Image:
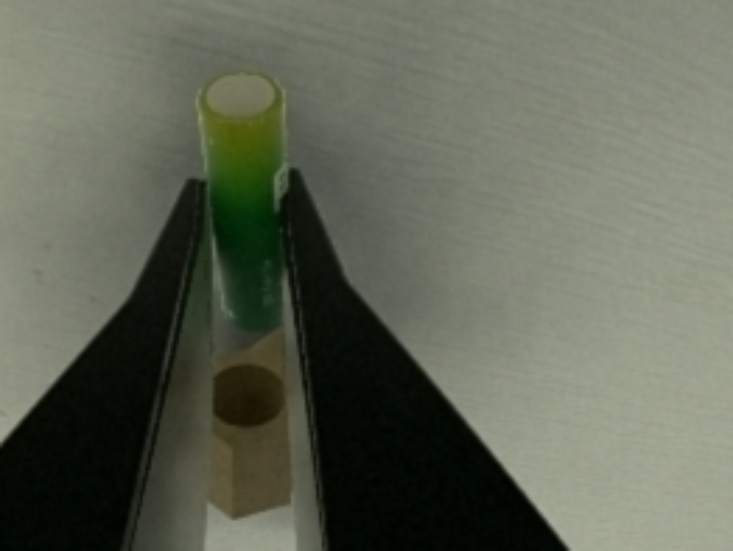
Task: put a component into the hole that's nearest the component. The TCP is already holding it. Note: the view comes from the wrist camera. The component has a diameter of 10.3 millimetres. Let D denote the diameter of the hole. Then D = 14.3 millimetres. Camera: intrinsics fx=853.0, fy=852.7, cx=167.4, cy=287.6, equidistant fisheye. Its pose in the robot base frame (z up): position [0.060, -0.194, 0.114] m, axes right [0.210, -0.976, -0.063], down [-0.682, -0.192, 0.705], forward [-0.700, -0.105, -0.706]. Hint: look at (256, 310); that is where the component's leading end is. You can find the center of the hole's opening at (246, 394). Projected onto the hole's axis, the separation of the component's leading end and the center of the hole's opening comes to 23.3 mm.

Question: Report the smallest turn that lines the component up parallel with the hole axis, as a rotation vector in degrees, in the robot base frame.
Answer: [-3, 9, -3]
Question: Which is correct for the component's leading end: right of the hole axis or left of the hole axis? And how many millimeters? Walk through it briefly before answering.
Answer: Leading end at (256, 310), hole at (246, 394)
Gap along the axis ≈ 23.3 mm
Pushed straight in, it lands at (254, 401)
Its miss has a component of 8.1 px right
Scale that way ≈ 5.64 px/mm
Offset = 8.1 / 5.64 = 1.4 mm
Answer: Right, 1.4 mm
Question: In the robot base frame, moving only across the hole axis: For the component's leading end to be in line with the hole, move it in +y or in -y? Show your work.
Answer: Move right ≈ -1.4 mm, along [0.27, -0.96, 0.01]
Move away from the camera ≈ 1.5 mm, along [0.00, -0.01, -1.00]
y: -1.4 × -0.96 + 1.5 × -0.01 = 1.3 mm
Answer: +y
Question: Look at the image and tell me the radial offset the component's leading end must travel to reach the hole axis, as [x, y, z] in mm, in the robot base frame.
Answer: [-0.4, 1.4, -1.5]
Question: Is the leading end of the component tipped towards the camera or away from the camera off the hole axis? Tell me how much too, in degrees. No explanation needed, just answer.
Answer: Away, 9 degrees
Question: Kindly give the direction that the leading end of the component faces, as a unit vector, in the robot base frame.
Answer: [-0.94, -0.31, -0.16]
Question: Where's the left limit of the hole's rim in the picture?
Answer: (206, 394)
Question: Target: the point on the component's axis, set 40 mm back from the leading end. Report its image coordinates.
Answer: (242, 122)
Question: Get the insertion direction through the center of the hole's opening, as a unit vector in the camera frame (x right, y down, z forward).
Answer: [0.06, 0.71, 0.70]
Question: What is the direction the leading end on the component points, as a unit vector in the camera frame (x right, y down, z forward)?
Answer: [0.12, 0.59, 0.80]
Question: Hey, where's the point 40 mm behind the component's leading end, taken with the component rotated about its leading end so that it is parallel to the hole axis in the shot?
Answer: (257, 90)
